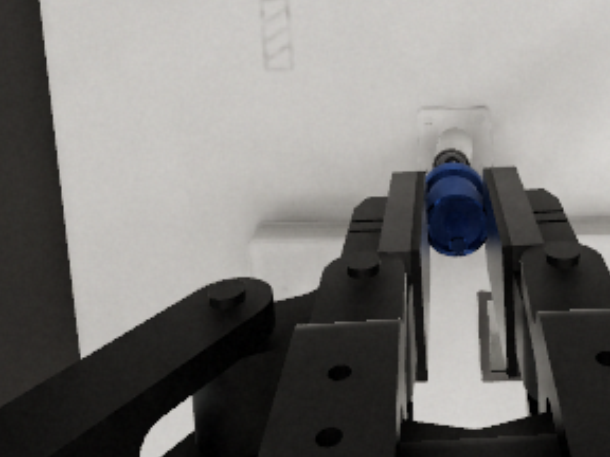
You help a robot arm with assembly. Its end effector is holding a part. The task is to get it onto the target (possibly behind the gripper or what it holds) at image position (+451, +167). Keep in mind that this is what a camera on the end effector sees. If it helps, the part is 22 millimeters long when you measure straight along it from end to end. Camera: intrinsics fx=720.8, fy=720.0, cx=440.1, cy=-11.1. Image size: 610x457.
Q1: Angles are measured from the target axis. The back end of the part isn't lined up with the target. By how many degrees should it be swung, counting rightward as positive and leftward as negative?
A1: -5°
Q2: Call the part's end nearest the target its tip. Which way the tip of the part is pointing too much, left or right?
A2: It points too much to the left.
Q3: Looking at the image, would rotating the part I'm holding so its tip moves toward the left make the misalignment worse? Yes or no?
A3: Yes
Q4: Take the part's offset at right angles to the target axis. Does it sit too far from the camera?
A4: Yes.
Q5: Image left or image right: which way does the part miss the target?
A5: Image right
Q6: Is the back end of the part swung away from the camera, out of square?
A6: Yes
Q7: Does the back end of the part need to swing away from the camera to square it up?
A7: No
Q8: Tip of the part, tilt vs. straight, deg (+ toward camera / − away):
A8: 2°
